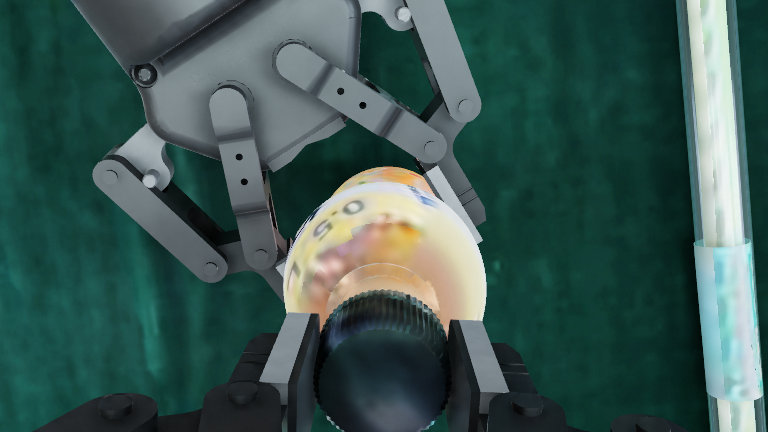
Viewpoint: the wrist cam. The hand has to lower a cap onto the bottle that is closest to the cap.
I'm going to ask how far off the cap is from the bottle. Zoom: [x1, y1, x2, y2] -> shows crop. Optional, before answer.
[300, 220, 490, 410]
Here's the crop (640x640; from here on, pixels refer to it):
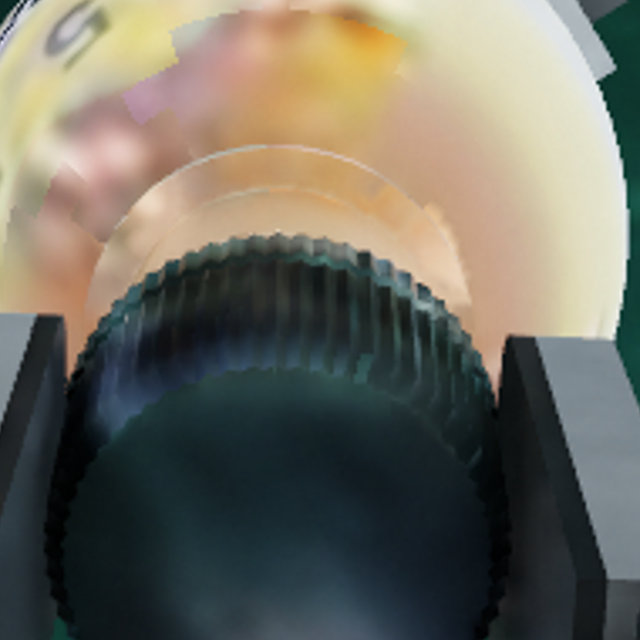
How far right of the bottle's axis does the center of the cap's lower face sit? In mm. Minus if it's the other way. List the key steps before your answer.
Leading end at (280,436), bottle at (277,400)
Gap along the axis ≈ 7.4 mm
Pushed straight on, it lands at (281,404)
Its miss has a component of 4.0 px right
Scale that way ≈ 13.98 px/mm
Offset = 4.0 / 13.98 = 0.3 mm
=> +0.3
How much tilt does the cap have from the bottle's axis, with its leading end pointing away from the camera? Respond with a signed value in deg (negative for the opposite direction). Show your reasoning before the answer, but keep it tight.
If it were straight, the cap would be seen about 17° from end-on
It's seen about 27° from end-on
Its back end leans 27 - 17 = 10° away from the camera, so its leading end points toward the camera
=> -10
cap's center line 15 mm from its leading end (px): (277,547)
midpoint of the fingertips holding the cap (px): (280,503)
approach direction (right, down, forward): [0.01, -0.12, 0.99]
